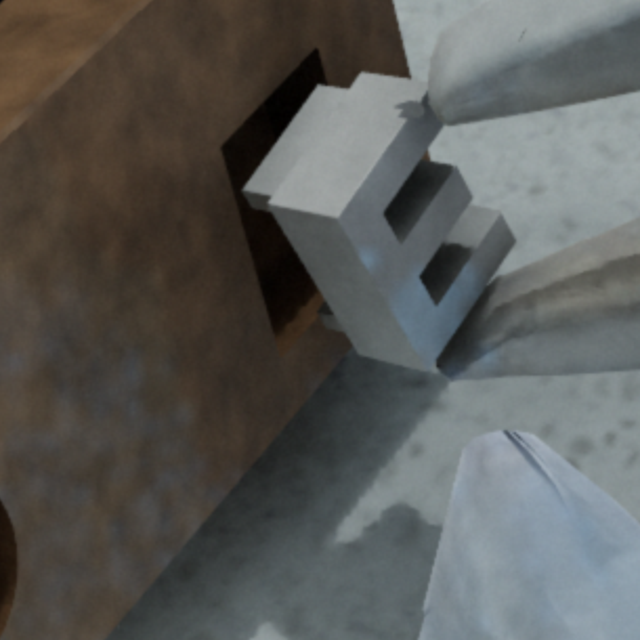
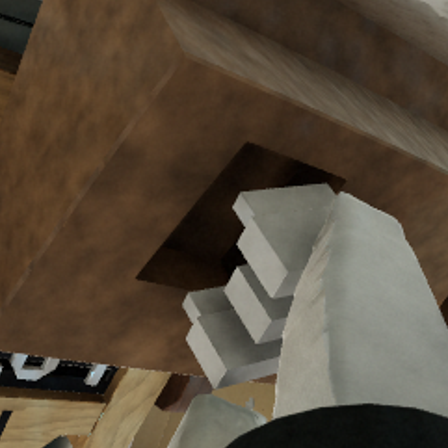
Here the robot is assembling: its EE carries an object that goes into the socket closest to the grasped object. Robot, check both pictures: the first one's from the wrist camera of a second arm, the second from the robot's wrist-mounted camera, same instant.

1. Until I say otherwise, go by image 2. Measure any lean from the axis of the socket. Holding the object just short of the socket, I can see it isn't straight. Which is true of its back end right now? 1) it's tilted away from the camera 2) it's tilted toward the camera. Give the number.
1
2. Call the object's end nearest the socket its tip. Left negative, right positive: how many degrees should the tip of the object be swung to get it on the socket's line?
5°
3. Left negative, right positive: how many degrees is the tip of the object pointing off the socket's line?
-5°
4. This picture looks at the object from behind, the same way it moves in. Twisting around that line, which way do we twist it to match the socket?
Clockwise.
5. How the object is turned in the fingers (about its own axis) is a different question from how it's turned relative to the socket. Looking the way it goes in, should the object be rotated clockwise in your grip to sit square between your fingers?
Yes
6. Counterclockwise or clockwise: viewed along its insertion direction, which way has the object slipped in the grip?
It has slipped counterclockwise in the grip.
